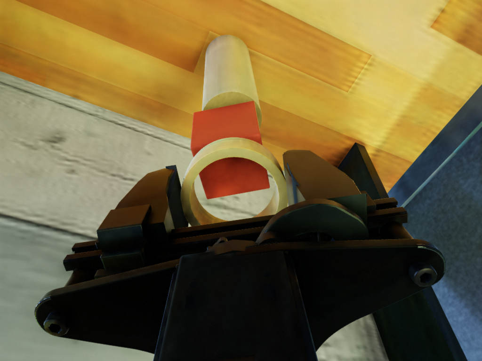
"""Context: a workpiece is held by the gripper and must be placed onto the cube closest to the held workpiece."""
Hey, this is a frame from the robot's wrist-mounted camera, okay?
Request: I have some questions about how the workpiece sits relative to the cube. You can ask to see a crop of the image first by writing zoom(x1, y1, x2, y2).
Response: zoom(160, 80, 330, 250)
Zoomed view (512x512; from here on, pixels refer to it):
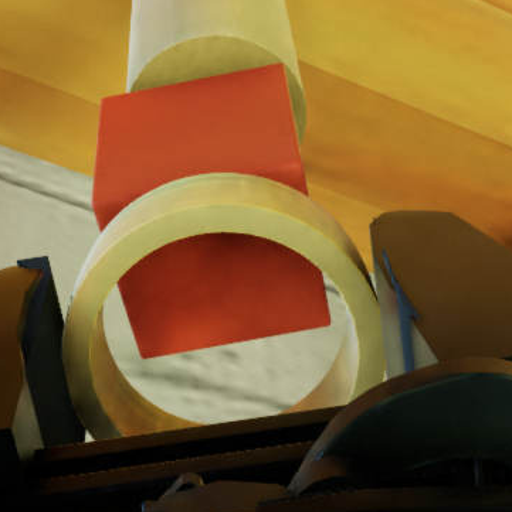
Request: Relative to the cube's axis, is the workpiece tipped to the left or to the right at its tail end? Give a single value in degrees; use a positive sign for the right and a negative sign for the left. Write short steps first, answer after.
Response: Leading end at (224, 316)
10 mm back along its center line: (224, 344)
If it were straight, that would be at (227, 363)
The difference has a component of 1.9 px to the left
At about 7.71 px/mm, that's 1.9 / 7.71 = 0.2 mm
Its tail end leans asin(0.2 / 10) = 1° that way, so its leading end points to the right
Answer: -1
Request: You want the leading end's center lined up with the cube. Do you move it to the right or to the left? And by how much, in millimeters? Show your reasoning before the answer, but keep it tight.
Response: Leading end at (224, 316), cube at (216, 268)
Gap along the axis ≈ 8.3 mm
Pushed straight on, it lands at (222, 280)
Its miss has a component of 4.6 px to the right
Scale that way ≈ 7.01 px/mm
Offset = 4.6 / 7.01 = 0.7 mm
Answer: Left, 0.7 mm
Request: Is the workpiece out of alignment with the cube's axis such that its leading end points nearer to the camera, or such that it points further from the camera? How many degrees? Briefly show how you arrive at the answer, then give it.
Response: Leading end at (224, 316)
10 mm back along its center line: (224, 344)
If it were straight, that would be at (227, 363)
The difference has a component of 16.7 px nearer to the camera
At about 5.9 px/mm, that's 16.7 / 5.9 = 2.8 mm
Its tail end leans asin(2.8 / 10) = 16° that way, so its leading end points further from the camera
Answer: Further, 16°
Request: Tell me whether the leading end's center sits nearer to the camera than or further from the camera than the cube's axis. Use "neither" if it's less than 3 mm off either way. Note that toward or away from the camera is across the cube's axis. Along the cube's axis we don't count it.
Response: neither
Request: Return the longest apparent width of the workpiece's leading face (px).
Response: 297 px
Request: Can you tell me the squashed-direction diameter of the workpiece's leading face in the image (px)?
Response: 275 px
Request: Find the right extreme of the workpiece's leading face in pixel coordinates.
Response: (373, 308)
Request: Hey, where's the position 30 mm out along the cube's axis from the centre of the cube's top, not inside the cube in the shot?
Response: (225, 412)
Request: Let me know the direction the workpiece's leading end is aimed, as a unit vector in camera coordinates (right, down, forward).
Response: [-0.02, -0.36, 0.93]
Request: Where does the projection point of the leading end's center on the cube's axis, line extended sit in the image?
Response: (219, 303)
